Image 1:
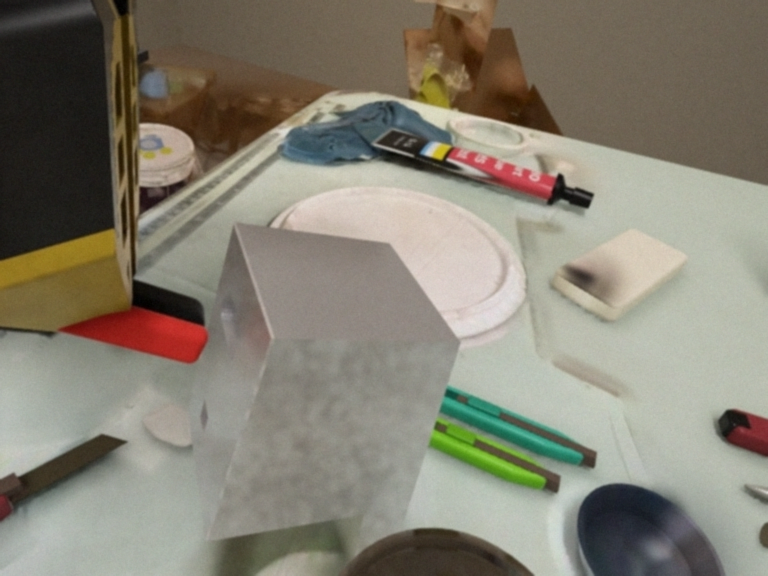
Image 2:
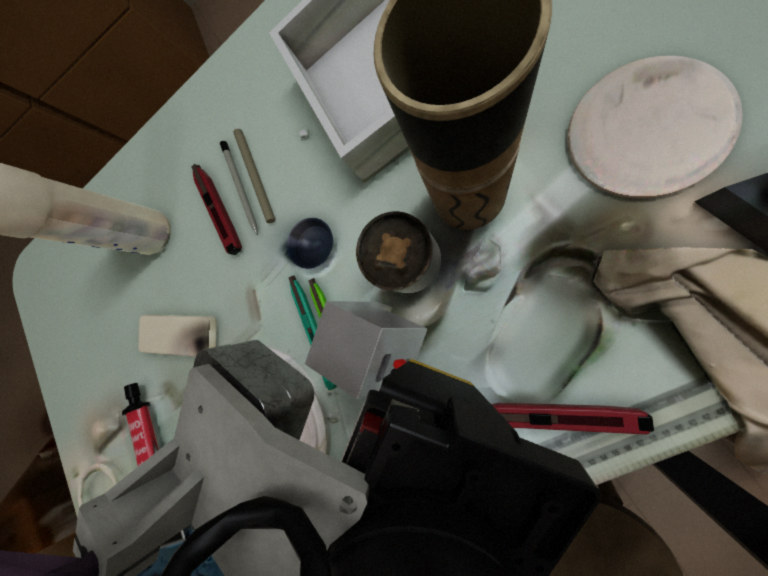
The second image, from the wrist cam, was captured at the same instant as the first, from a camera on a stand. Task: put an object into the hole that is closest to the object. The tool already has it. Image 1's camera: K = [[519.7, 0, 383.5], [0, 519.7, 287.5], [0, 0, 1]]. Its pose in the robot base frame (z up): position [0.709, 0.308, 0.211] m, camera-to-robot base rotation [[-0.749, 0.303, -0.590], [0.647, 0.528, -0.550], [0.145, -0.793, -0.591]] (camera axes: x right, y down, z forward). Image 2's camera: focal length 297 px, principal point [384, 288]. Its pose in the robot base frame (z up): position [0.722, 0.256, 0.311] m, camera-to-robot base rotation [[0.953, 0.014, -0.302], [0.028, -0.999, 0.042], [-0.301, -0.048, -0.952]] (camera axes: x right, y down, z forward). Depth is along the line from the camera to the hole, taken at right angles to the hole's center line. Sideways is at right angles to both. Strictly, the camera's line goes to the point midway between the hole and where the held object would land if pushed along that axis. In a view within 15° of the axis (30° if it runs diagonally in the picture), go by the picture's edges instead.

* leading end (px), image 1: [202, 332]
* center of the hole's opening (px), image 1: [229, 322]
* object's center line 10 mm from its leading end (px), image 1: [163, 321]
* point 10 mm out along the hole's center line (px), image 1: [190, 320]
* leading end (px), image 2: [393, 370]
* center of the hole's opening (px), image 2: [383, 368]
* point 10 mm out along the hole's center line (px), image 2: [395, 375]
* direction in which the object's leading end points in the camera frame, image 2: [-0.62, -0.40, 0.67]
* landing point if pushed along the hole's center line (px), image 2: [385, 365]
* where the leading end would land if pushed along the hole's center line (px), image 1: [228, 333]

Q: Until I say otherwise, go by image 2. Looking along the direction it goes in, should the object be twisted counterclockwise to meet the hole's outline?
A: No.

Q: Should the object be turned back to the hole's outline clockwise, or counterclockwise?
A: clockwise

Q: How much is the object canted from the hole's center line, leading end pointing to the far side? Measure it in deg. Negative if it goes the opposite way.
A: 10

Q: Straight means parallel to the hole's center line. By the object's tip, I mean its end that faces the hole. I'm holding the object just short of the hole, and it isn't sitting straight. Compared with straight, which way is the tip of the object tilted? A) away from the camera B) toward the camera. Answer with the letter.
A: A

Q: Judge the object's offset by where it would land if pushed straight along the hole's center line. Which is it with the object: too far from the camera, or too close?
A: Too far from the camera, 1.9 mm.

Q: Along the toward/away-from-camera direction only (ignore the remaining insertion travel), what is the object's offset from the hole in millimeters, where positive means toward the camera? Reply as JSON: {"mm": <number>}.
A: {"mm": -1.9}

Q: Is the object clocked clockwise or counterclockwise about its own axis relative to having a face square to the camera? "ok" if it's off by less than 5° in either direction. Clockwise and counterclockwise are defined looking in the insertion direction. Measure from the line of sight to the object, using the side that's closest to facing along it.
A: counterclockwise

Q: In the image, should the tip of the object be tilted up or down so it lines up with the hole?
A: down

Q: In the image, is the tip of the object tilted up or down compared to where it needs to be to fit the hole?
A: up
